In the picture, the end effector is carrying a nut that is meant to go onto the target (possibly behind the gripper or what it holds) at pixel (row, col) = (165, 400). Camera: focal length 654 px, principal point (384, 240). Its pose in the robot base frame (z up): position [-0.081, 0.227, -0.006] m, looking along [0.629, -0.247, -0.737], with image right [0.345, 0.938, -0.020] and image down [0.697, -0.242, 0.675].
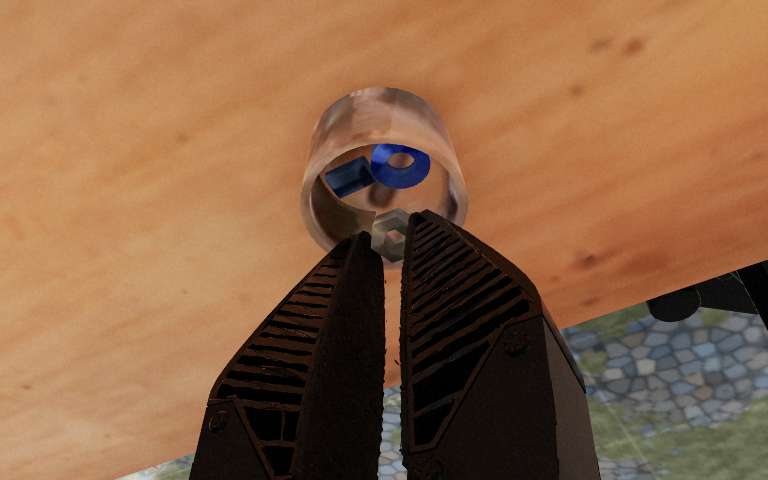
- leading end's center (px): (397, 230)
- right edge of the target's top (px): (430, 165)
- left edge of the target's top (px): (370, 165)
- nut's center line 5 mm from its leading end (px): (394, 240)
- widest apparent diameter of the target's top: 60 px
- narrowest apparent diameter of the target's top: 49 px
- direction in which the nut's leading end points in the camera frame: [0.17, -0.48, 0.86]
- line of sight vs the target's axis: 36 degrees
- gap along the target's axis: 18.9 mm
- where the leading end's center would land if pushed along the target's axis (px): (397, 184)
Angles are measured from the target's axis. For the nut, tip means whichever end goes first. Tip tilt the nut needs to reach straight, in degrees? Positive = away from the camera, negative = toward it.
-14°
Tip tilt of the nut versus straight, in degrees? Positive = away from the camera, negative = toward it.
+14°
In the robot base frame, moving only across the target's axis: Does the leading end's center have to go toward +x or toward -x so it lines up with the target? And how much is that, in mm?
-x, 5.8 mm
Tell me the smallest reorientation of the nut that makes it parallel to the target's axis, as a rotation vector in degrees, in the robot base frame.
[-4, 16, 0]
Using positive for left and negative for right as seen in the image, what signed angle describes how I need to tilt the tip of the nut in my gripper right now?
9°
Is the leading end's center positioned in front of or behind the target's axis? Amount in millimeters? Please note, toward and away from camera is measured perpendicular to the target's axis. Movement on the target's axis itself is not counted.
behind, 6.4 mm
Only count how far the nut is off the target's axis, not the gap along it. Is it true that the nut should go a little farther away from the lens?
No
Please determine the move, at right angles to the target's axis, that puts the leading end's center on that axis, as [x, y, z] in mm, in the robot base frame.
[-5.8, 2.8, 0.0]
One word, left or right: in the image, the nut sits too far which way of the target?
left
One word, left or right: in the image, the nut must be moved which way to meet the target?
right
